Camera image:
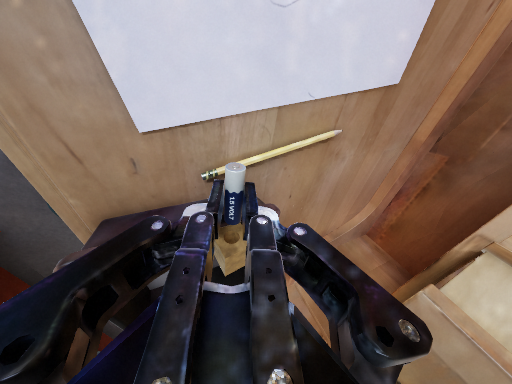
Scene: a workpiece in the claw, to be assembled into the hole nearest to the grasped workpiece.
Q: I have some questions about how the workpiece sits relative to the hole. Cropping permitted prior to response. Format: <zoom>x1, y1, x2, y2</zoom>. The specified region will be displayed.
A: <zoom>160, 160, 280, 280</zoom>
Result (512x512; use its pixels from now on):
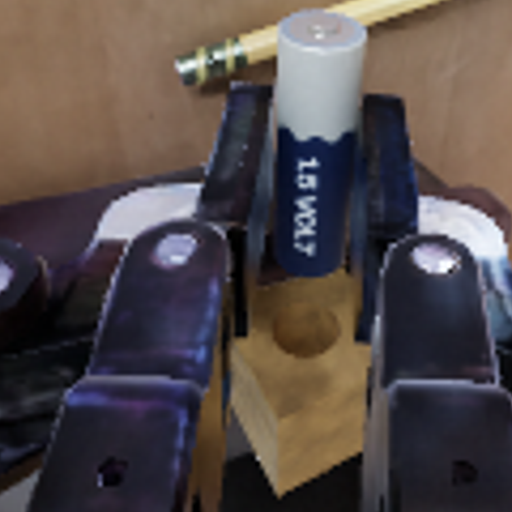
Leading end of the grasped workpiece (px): (310, 253)
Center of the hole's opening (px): (306, 329)
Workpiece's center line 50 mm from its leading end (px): (322, 24)
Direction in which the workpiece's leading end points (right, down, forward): [-0.11, 0.81, 0.57]
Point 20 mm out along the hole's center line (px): (308, 266)
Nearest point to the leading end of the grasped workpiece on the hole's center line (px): (309, 247)
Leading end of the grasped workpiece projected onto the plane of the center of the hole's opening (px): (307, 334)

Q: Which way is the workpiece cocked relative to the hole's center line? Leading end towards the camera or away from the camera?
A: Towards
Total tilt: 2°
